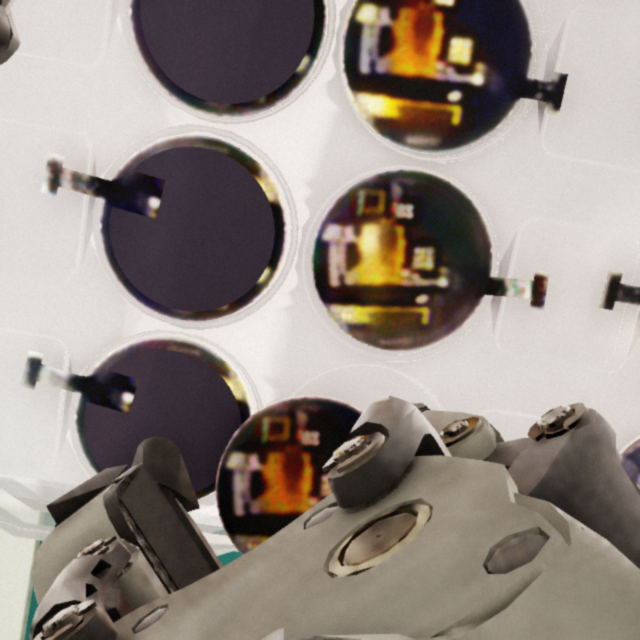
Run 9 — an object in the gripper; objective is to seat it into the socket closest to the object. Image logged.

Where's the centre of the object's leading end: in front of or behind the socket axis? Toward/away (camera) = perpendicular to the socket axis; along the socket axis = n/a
Behind
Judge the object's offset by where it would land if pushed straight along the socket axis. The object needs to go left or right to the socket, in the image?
Right
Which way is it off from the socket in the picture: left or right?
Left
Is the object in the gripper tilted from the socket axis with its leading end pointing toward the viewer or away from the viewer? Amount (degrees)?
Away, 9°
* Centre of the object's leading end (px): [309, 487]
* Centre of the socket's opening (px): [361, 454]
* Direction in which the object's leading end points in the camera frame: [-0.02, -0.04, 1.00]
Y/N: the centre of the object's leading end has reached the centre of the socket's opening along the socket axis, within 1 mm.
No
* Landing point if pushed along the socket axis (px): [308, 466]
